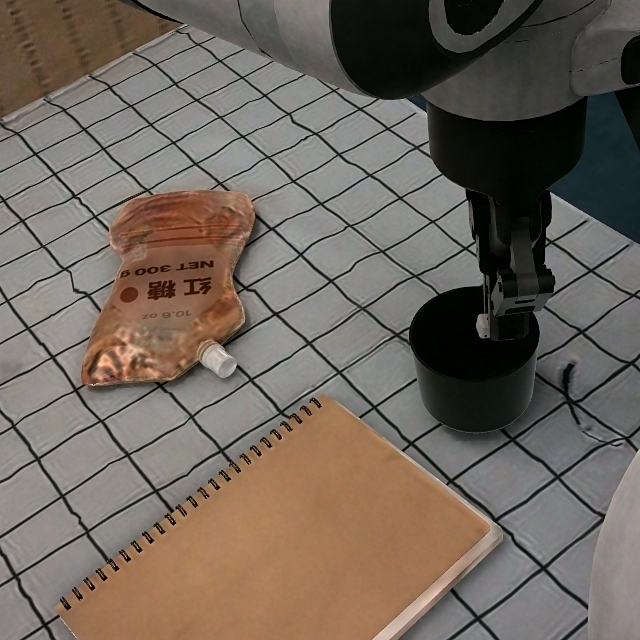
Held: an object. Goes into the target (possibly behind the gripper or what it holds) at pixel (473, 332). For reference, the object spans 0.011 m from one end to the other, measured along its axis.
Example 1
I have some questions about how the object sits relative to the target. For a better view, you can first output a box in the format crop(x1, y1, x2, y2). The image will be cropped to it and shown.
crop(380, 180, 640, 440)
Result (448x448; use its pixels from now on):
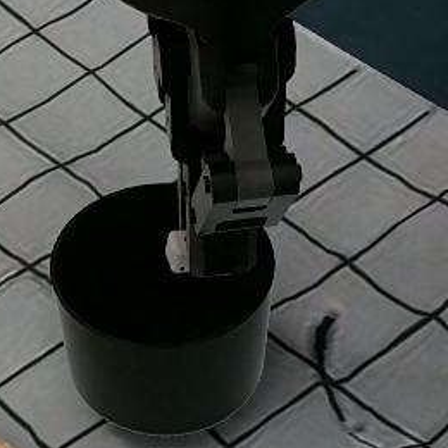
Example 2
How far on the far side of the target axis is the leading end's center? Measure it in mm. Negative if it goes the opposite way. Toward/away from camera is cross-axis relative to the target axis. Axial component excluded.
-1.0
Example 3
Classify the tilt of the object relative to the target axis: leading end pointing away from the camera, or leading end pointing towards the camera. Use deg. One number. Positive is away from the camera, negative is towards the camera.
-2
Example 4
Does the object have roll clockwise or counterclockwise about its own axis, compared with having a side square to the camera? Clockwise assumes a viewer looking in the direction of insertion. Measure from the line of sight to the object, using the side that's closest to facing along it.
counterclockwise
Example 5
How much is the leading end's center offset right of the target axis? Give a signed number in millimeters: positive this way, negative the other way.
7.4
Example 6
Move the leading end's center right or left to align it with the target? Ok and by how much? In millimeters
left, 7.4 mm
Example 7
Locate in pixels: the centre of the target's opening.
(161, 262)
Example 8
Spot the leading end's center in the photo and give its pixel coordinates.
(183, 262)
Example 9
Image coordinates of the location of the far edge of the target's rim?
(159, 186)
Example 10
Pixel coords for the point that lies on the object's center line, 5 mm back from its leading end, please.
(185, 252)
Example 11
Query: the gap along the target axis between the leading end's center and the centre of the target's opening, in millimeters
0.7 mm
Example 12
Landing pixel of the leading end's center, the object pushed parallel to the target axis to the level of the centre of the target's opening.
(183, 264)
